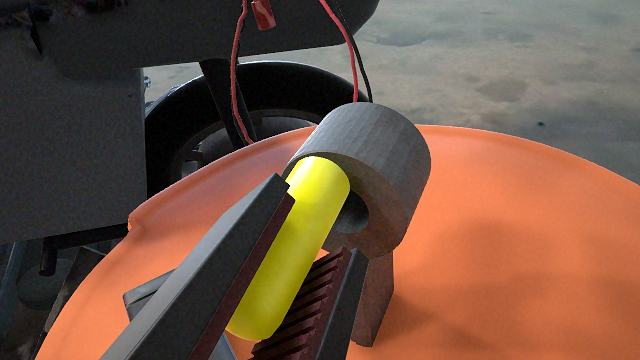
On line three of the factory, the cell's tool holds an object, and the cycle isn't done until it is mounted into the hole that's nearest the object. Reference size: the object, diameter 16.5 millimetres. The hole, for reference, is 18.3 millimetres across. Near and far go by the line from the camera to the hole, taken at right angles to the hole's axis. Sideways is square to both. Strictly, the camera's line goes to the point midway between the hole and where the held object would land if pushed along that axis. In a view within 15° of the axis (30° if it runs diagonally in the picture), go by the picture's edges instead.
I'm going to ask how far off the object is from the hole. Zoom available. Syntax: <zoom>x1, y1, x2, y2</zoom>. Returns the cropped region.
<zoom>180, 40, 500, 360</zoom>
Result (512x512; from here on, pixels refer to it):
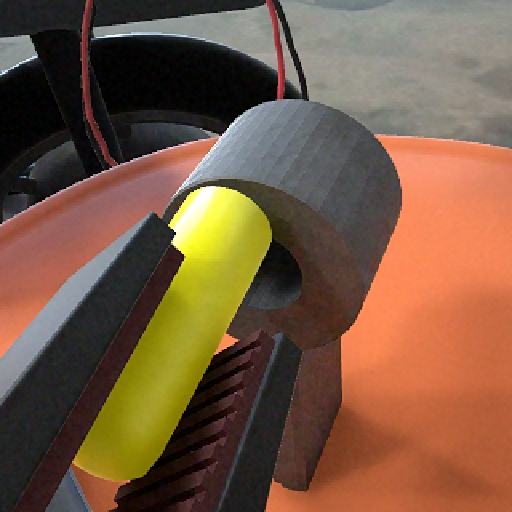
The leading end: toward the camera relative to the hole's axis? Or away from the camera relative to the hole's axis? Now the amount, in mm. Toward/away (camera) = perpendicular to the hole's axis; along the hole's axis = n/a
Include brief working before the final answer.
Leading end at [227, 223], hole at [255, 270]
Gap along the axis ≈ 3.2 mm
Pushed straight in, it lands at [234, 213]
Its miss has a component of 37.5 px toward the camera
Scale that way ≈ 4.0 px/mm
Offset = 37.5 / 4.0 = 9.4 mm
So: toward, 9.4 mm
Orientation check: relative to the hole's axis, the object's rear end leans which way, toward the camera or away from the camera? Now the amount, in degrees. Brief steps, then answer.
If it were straight, the object would be seen about 44° from end-on
It's seen about 45° from end-on
Its rear end leans 45 - 44 = 1° away from the camera, so its leading end points toward the camera
So: away, 1°
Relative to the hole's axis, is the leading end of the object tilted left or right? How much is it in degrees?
left, 3°
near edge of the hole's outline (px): [275, 240]
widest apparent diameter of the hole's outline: 100 px
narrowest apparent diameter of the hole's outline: 70 px
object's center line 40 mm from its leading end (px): [123, 403]
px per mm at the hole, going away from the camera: 3.8
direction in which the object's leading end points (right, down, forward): [0.36, -0.62, 0.70]
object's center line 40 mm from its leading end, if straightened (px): [112, 391]
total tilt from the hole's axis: 3°
